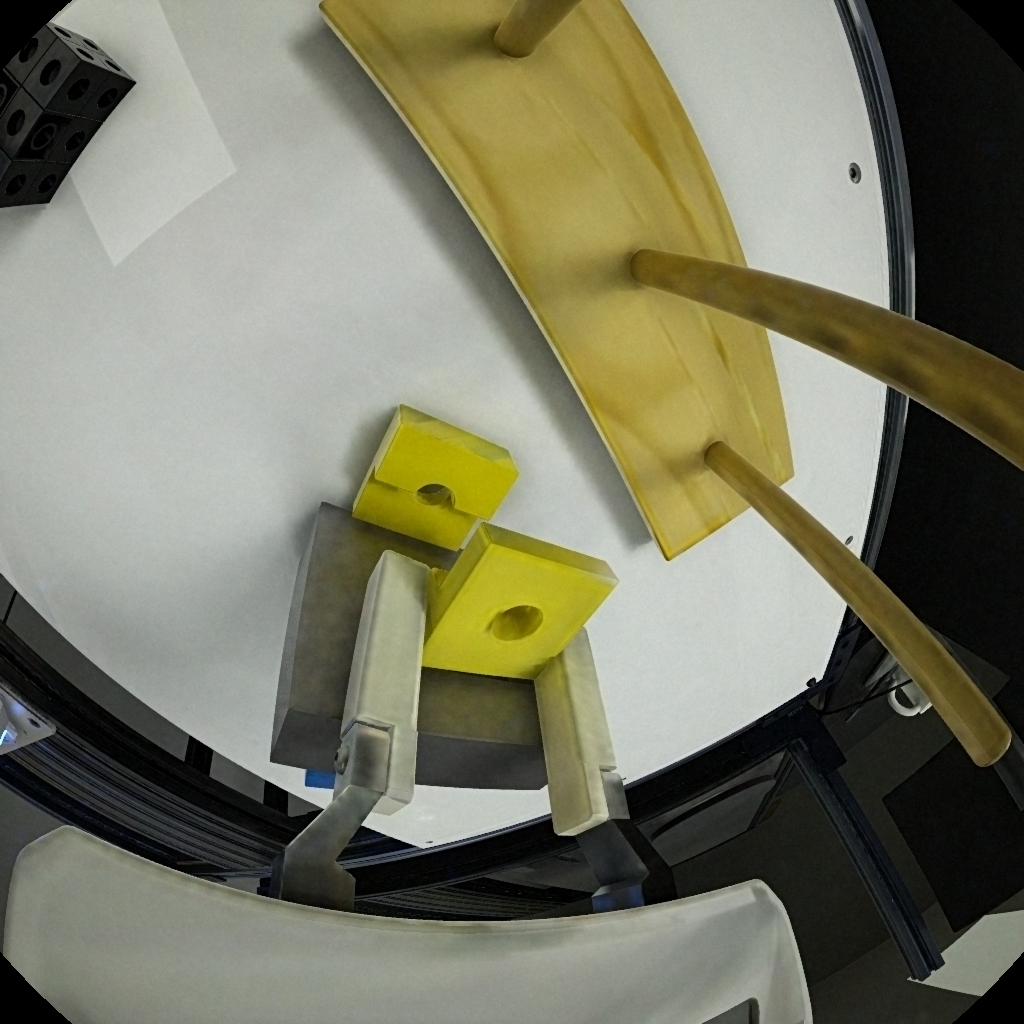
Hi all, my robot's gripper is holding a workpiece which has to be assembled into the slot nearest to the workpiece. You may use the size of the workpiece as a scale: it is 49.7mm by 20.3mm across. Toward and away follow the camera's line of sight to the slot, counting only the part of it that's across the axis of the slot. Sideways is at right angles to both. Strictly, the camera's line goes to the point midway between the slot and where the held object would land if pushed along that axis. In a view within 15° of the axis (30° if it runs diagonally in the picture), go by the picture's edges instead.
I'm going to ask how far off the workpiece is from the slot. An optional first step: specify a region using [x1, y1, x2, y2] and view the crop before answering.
[330, 500, 610, 780]
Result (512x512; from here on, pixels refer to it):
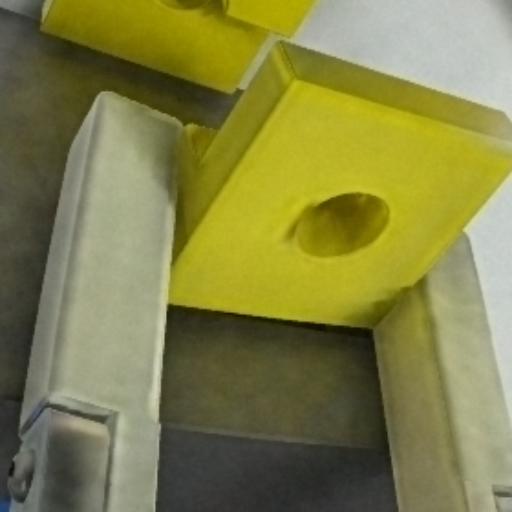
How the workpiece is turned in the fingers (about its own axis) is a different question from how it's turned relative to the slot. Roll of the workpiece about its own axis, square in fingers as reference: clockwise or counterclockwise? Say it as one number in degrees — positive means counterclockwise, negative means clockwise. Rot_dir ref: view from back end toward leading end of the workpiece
11
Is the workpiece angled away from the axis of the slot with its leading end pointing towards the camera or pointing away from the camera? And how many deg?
towards, 2 deg
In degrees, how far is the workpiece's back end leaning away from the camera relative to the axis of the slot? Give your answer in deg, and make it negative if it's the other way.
2
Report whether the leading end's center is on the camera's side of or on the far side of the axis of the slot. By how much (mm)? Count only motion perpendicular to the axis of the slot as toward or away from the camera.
camera's side, 4.3 mm
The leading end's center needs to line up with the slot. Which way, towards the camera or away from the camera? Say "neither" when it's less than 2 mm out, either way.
away
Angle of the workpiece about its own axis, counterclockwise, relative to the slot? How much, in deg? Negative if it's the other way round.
5
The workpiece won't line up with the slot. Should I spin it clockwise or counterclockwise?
Spin it 5° clockwise.
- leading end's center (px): [257, 277]
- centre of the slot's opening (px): [254, 278]
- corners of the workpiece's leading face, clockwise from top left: [131, 216], [344, 255], [376, 330], [148, 302]
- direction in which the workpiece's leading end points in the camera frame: [-0.51, 0.78, 0.37]
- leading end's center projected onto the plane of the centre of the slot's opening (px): [247, 290]
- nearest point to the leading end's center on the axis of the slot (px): [264, 265]
